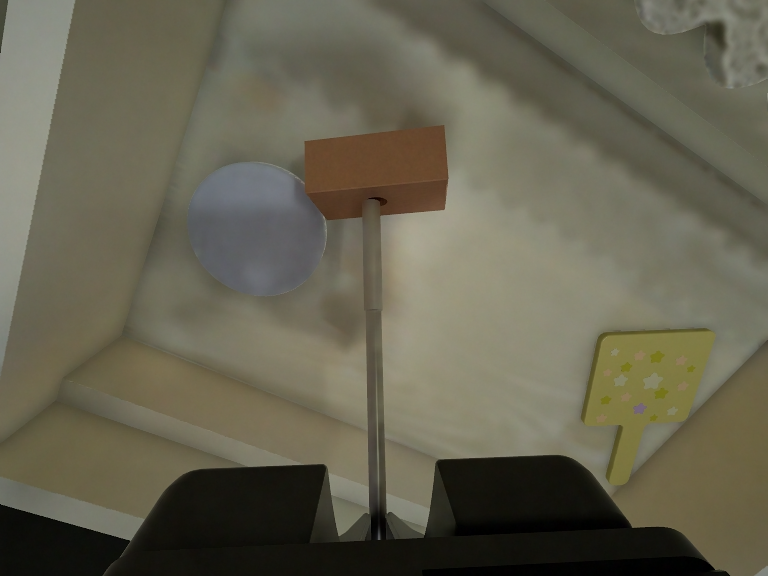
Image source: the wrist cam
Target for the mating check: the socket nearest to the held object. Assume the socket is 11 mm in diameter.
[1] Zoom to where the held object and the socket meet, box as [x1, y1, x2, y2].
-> [300, 160, 410, 270]
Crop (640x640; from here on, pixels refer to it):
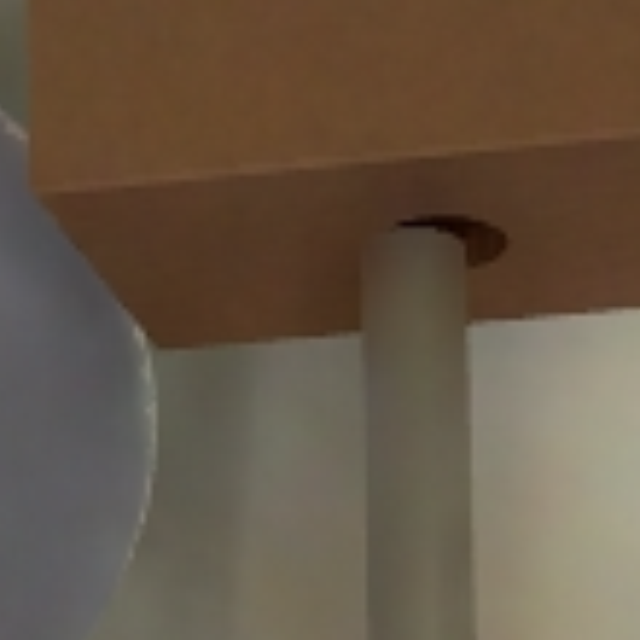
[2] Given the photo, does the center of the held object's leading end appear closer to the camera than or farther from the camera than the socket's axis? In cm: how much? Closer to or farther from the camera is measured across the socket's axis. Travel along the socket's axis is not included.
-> 0.61 cm closer
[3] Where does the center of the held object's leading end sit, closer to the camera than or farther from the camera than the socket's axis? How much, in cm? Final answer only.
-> 0.61 cm closer
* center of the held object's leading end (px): (413, 250)
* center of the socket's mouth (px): (440, 245)
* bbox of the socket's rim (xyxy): [373, 216, 508, 272]
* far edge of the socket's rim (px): (441, 272)
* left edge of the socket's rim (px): (372, 247)
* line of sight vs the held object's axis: 66°
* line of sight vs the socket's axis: 66°
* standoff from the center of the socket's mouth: 0.30 cm
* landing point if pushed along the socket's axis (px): (412, 214)
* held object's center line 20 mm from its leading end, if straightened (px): (422, 493)
